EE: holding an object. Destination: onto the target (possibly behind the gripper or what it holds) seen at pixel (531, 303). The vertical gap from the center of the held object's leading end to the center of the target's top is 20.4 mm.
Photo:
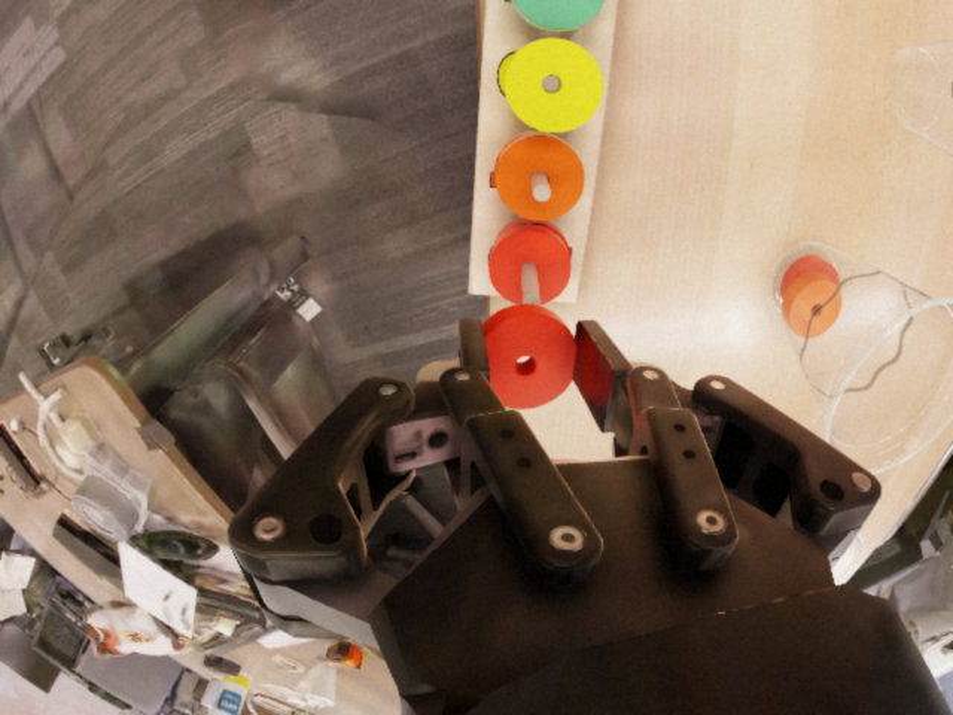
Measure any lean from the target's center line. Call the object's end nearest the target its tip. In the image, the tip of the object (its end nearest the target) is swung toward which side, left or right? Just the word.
left
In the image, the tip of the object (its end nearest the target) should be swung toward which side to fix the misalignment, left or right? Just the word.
right
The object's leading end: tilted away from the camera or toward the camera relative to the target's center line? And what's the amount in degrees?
away, 7 deg
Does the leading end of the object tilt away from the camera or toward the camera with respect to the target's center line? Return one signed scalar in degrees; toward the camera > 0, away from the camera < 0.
-7
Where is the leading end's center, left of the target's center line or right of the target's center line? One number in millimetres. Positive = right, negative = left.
-4.2
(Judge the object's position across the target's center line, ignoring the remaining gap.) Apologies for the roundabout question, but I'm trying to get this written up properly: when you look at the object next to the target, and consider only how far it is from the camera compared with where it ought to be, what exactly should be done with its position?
Move it closer to the camera
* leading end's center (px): (522, 351)
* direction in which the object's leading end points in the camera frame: [-0.09, -0.45, 0.89]
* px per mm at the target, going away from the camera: 2.3
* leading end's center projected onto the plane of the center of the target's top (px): (521, 322)
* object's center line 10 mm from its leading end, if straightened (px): (522, 367)
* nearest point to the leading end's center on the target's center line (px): (533, 330)
